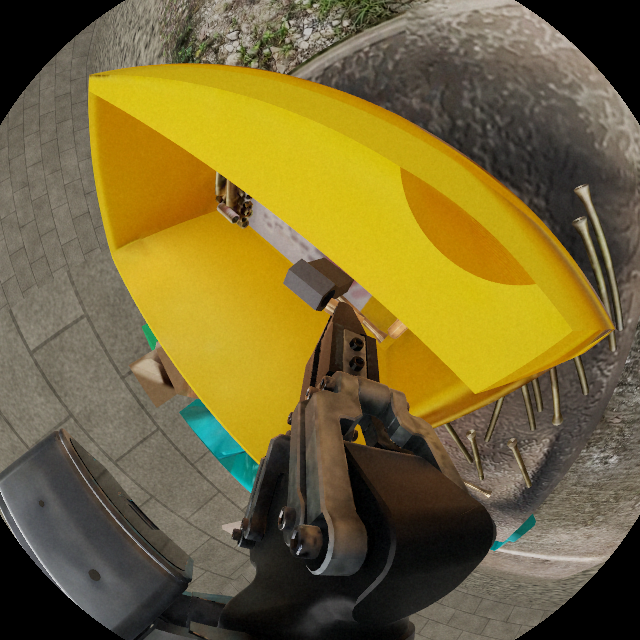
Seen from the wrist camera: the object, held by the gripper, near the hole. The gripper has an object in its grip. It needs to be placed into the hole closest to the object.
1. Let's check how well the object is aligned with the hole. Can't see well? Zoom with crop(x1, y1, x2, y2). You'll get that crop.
crop(260, 260, 360, 360)
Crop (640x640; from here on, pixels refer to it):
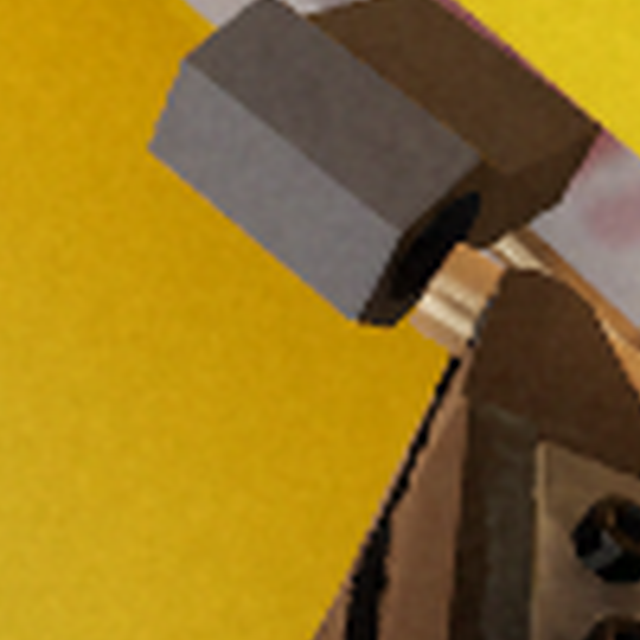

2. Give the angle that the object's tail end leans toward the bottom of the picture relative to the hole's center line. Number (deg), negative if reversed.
-8

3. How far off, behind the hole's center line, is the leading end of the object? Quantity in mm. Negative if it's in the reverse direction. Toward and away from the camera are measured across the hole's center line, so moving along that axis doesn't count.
-3

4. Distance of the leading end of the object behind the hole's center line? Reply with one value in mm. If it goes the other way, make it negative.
-3

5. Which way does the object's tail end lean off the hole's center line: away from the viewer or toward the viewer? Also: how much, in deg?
away, 12°

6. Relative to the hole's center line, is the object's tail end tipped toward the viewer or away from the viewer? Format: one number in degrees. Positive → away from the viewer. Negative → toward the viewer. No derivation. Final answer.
+12

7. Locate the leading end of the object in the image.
(434, 283)

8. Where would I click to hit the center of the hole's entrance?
(434, 247)

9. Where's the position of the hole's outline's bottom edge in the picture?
(389, 302)

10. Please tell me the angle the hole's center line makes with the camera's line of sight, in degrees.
74°

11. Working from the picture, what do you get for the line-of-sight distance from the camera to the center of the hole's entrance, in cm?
14.4 cm

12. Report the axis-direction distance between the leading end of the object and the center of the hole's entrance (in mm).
3 mm

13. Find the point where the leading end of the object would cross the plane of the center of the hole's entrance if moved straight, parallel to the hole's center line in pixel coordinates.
(408, 262)
